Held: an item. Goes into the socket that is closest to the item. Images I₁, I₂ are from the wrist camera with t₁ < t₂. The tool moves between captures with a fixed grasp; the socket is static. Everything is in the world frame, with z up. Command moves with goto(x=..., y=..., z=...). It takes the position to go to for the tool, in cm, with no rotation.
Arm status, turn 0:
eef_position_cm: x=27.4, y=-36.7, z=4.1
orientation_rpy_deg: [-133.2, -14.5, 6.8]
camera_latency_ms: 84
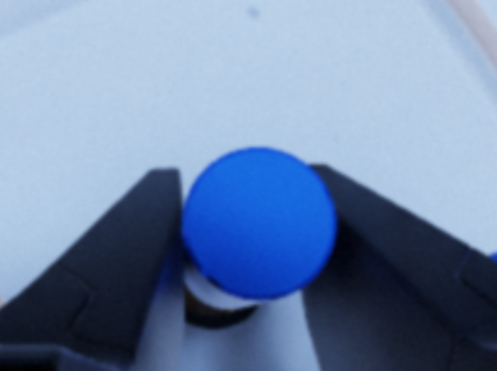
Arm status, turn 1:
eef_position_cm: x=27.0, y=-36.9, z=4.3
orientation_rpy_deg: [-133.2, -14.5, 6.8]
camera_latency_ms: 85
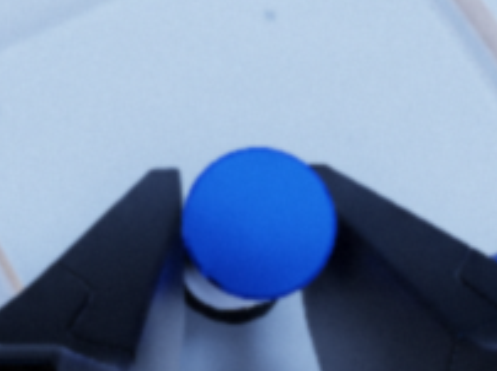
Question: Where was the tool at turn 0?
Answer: x=27.4, y=-36.7, z=4.1

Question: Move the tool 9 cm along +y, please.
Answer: goto(x=27.0, y=-27.9, z=4.3)
